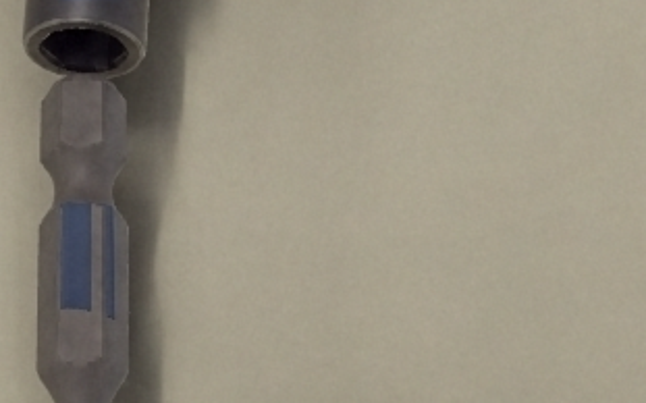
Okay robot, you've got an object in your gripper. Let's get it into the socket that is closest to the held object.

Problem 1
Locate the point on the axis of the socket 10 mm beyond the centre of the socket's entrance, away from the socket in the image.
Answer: (75, 160)
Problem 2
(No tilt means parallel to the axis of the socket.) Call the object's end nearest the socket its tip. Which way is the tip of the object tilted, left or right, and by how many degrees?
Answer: Left, 4 degrees
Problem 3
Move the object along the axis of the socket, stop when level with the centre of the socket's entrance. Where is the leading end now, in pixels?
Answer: (85, 61)
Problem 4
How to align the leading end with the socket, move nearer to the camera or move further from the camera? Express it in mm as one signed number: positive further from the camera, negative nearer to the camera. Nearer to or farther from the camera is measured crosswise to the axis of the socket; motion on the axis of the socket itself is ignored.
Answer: -2
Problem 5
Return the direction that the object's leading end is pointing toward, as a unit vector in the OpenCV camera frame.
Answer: [-0.03, -0.91, 0.42]
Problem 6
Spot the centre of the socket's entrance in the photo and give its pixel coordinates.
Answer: (84, 51)
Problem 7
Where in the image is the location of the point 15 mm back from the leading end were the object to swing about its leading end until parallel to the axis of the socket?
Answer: (70, 257)
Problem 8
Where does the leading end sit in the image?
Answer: (83, 90)
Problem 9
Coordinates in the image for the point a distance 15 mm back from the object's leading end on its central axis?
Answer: (83, 251)
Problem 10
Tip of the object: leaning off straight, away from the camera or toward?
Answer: Away
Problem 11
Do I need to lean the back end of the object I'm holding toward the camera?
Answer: No.
